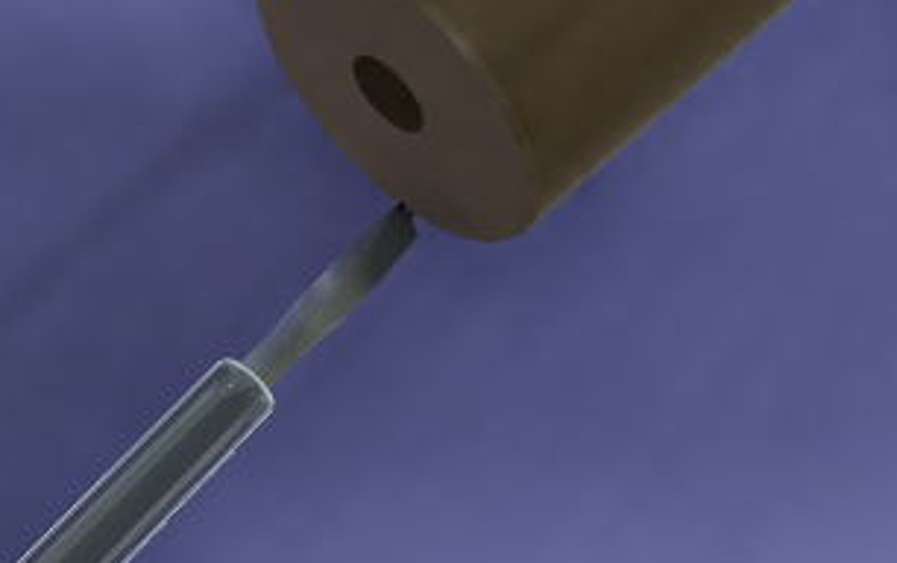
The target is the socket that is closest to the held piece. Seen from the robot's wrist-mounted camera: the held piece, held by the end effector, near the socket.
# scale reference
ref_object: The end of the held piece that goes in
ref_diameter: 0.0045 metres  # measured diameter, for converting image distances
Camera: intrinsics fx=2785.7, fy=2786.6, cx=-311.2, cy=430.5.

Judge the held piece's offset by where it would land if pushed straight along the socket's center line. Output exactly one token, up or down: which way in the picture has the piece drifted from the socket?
down
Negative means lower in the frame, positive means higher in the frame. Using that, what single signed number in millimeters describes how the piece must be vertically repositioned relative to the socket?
+6.5 mm
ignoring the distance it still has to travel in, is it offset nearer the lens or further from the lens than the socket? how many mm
further from the lens, 3.5 mm
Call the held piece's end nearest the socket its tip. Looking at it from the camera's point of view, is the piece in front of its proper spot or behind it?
behind
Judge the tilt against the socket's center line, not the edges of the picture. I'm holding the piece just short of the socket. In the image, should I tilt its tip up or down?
Down
